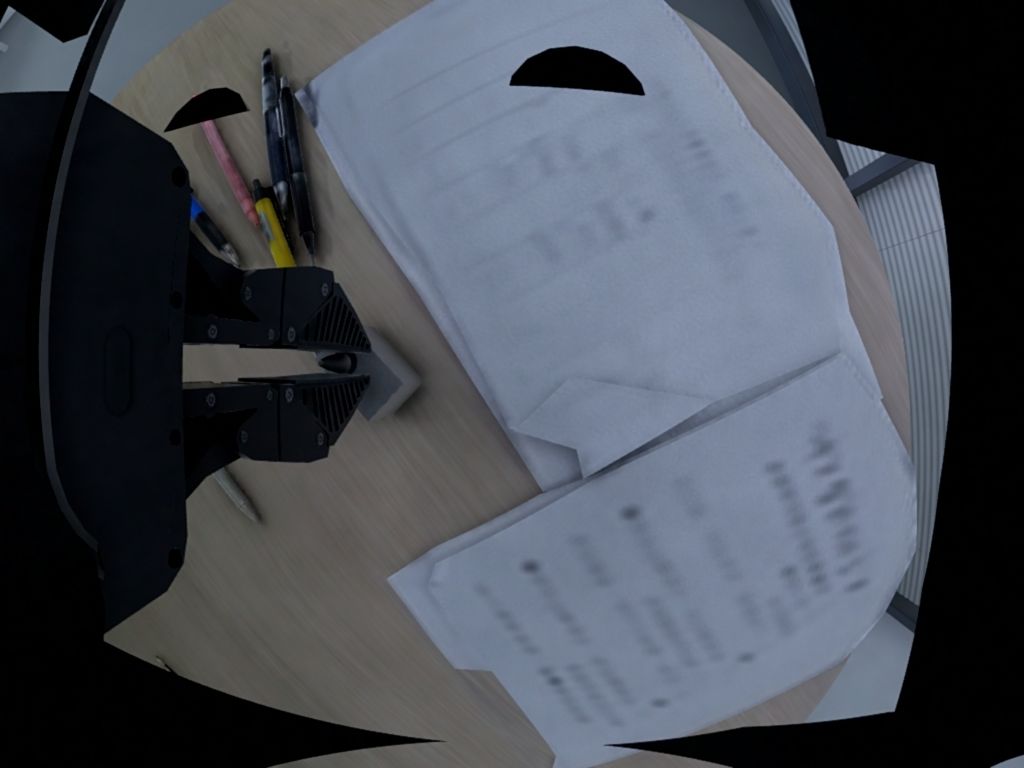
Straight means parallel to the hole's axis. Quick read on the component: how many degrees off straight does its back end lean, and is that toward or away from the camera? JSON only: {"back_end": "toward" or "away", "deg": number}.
{"back_end": "away", "deg": 2.8}
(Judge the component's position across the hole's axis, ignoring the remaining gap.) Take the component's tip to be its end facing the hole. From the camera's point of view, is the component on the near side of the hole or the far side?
The near side.
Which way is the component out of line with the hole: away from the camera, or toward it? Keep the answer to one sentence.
It is out of line toward the camera.
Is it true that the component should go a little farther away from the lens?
Yes
